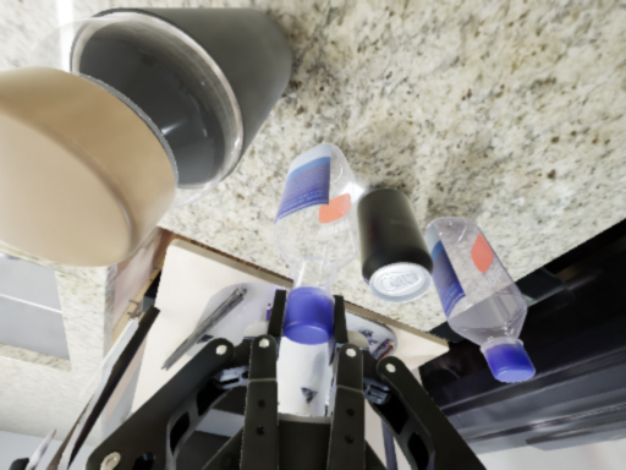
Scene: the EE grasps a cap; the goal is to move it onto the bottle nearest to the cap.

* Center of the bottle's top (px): (311, 296)
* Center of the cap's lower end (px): (310, 299)
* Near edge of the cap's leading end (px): (311, 286)
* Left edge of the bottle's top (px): (291, 294)
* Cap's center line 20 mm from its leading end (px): (307, 330)
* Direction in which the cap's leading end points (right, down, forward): [0.08, -0.72, 0.69]
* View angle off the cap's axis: 60°
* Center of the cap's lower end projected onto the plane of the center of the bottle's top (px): (311, 295)
